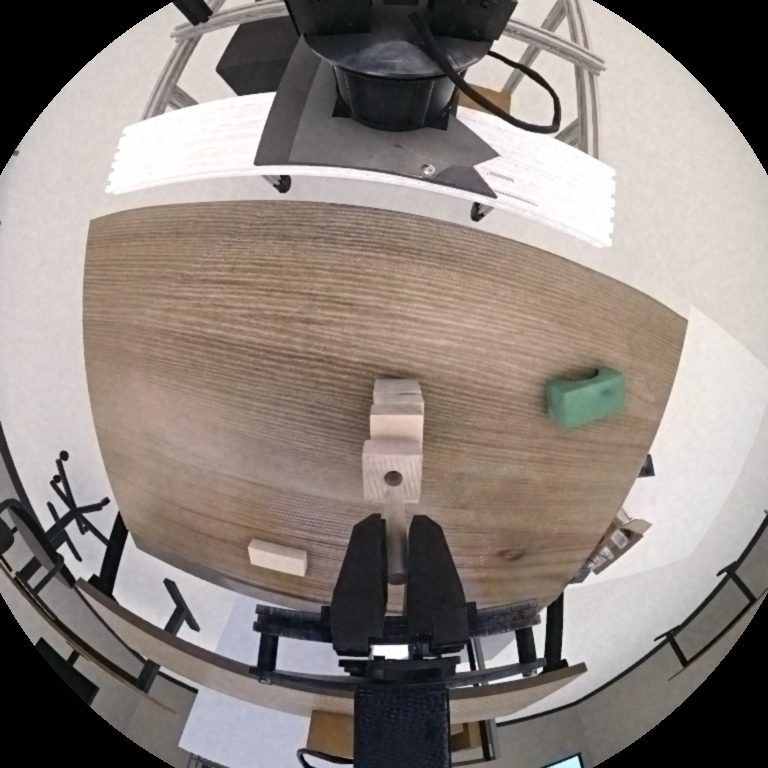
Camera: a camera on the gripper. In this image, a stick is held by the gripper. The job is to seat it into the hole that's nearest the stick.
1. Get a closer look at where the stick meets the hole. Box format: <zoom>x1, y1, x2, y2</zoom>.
<zoom>340, 460, 450, 570</zoom>
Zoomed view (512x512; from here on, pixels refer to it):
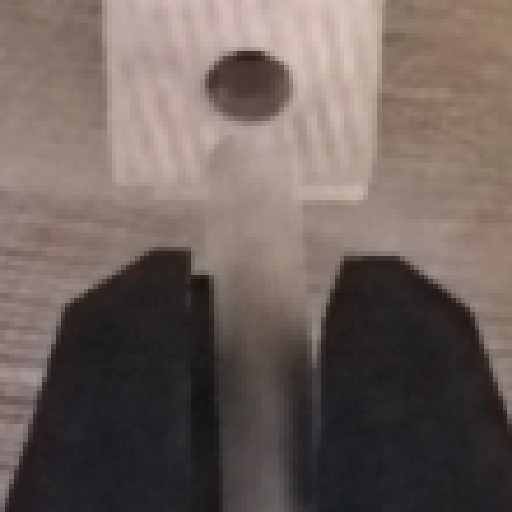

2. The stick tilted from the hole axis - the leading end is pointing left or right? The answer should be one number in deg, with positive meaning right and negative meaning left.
-1

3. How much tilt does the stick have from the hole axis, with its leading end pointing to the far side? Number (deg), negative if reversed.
-5

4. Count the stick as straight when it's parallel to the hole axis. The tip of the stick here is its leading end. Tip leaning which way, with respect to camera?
Toward the camera.

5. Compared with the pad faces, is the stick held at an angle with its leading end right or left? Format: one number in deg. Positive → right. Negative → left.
0
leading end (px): (251, 162)
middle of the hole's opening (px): (248, 89)
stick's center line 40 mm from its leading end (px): (265, 480)
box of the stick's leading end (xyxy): [206, 129, 296, 193]
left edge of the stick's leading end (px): (206, 163)
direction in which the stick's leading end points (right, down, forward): [0.00, -0.37, 0.93]
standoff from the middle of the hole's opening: 13 mm
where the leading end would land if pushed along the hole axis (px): (251, 90)
